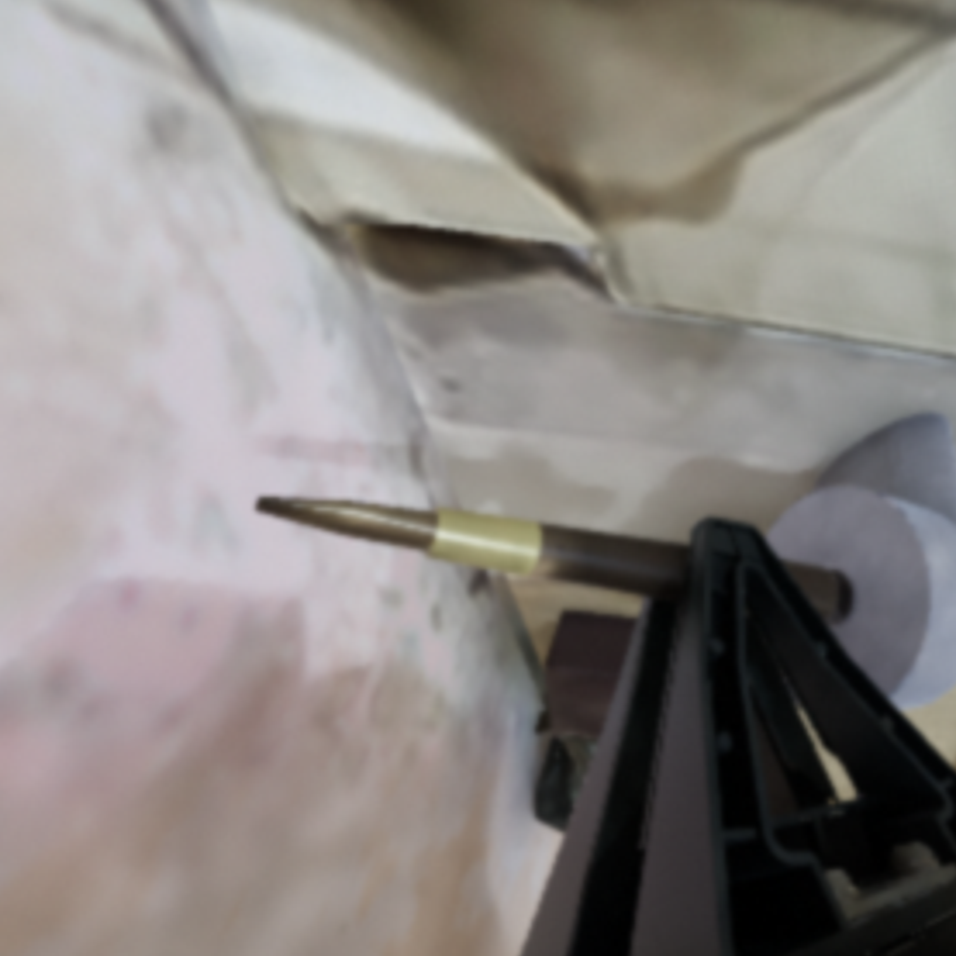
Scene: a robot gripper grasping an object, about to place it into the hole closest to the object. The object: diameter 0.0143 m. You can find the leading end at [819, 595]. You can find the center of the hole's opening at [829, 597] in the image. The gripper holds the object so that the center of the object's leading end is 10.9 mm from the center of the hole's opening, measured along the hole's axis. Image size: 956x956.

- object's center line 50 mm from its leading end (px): [637, 565]

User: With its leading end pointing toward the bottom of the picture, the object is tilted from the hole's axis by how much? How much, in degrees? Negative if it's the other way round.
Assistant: 2

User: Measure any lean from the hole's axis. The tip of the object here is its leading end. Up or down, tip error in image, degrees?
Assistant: Down 2°

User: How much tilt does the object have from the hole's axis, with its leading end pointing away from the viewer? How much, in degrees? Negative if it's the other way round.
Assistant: -7

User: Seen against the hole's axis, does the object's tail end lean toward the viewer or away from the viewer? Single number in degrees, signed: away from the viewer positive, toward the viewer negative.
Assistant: 7

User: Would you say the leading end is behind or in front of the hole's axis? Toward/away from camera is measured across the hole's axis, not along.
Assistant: in front

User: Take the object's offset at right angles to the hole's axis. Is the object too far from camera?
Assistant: No
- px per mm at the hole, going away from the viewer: 3.1
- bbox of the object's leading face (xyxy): [799, 566, 841, 624]
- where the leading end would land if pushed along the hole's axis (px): [845, 598]
